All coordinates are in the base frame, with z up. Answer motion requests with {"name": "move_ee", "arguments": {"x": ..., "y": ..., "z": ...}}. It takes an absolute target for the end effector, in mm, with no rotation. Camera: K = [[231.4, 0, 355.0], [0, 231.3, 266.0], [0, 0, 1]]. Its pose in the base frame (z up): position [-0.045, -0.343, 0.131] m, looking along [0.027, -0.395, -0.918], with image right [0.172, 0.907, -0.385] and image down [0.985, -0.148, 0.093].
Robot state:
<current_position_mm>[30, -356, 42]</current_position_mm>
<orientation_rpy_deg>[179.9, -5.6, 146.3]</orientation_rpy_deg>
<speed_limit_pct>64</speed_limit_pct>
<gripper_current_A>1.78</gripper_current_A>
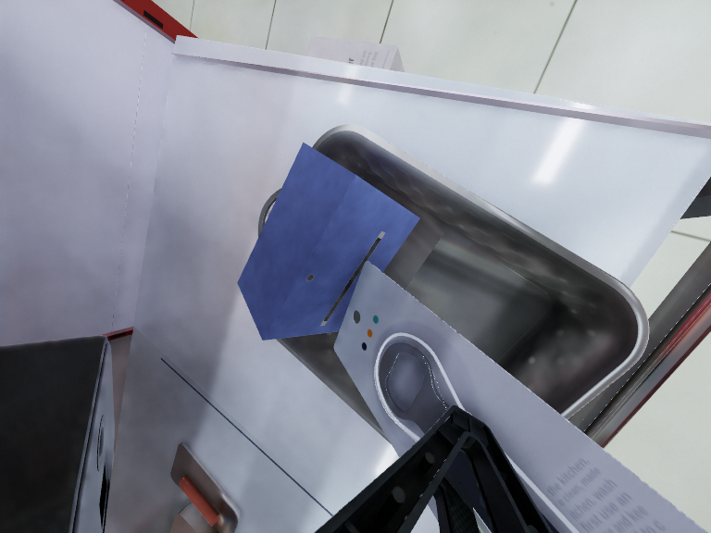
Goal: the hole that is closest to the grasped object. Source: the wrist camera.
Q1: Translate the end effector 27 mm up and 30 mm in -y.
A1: {"name": "move_ee", "arguments": {"x": 30, "y": -386, "z": 69}}
